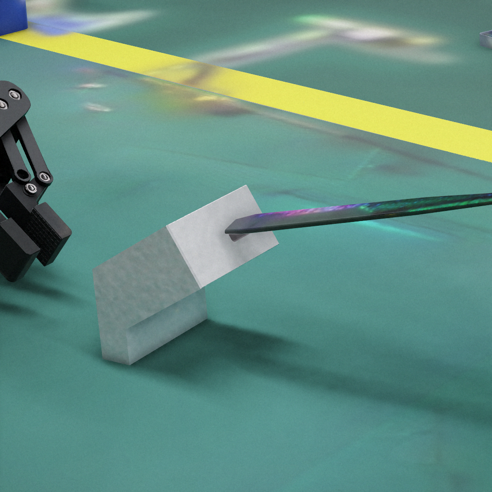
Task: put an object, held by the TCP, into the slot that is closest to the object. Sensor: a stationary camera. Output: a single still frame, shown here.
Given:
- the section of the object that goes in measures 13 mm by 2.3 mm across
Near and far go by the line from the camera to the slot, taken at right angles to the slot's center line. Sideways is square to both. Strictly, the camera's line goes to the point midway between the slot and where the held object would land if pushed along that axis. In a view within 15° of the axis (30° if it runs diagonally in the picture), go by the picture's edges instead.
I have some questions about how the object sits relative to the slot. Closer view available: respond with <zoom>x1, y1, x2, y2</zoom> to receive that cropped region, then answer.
<zoom>120, 120, 330, 330</zoom>
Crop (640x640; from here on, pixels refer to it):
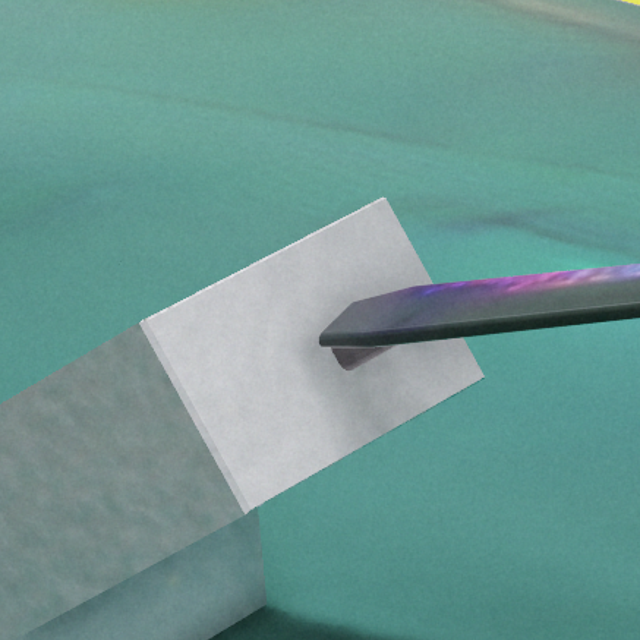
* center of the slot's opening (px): (372, 337)
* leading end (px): (339, 323)
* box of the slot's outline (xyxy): [326, 301, 417, 374]
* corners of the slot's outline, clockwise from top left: (326, 341), (399, 301), (417, 334), (344, 374)
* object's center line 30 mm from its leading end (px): (551, 301)
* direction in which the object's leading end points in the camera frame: [-0.82, 0.08, 0.56]
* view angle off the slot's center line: 49°
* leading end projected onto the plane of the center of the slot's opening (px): (311, 339)

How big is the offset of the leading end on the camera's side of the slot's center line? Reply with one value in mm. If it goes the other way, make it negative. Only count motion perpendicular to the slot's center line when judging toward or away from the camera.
9.8

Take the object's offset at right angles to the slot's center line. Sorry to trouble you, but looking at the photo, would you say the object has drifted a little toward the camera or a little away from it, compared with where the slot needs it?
toward

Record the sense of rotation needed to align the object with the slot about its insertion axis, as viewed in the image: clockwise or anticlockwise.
clockwise

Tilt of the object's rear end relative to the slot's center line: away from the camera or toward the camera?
away

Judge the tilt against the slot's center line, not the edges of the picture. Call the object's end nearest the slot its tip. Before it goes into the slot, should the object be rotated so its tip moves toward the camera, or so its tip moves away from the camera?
It should be rotated so its tip moves away from the camera.

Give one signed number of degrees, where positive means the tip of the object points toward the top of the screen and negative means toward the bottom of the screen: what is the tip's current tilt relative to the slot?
19

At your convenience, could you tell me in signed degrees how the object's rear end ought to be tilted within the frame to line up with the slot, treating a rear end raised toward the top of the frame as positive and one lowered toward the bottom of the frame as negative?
+19°
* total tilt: 20°
